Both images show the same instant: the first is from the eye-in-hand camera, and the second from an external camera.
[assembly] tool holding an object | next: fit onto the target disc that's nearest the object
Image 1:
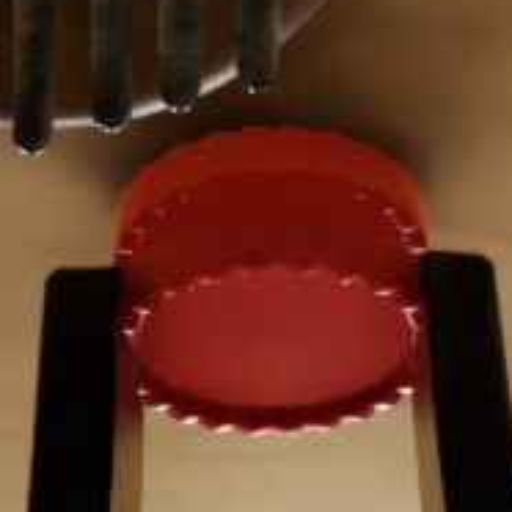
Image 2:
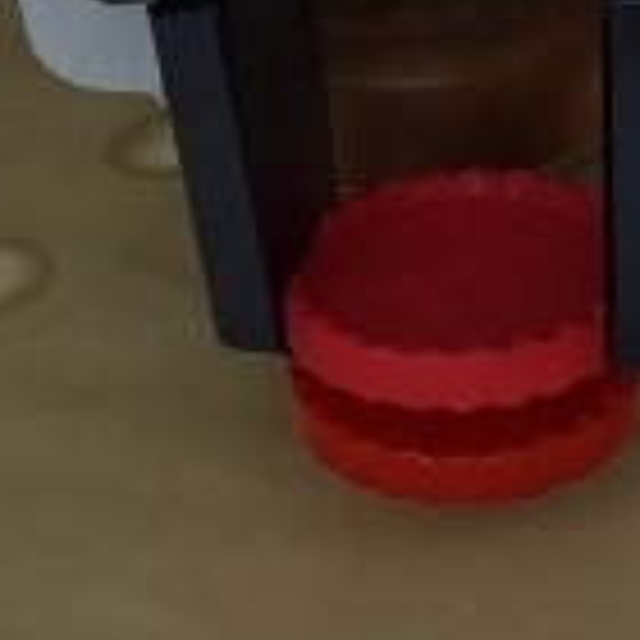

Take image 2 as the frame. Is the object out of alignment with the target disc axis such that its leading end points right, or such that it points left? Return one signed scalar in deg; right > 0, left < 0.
0.6
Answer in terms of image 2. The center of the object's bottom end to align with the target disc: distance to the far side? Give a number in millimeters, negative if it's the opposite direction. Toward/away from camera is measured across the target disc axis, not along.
0.3
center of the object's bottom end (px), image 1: [273, 306]
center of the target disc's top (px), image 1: [271, 269]
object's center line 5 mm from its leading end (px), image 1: [274, 349]
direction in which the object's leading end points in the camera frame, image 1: [-0.02, -0.79, 0.62]
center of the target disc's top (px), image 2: [462, 347]
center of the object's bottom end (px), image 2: [460, 311]
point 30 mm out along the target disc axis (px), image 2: [449, 48]
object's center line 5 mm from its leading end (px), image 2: [458, 263]
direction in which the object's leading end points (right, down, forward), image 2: [0.19, 0.79, 0.58]
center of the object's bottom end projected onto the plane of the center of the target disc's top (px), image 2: [462, 349]
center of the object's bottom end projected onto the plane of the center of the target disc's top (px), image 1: [272, 270]
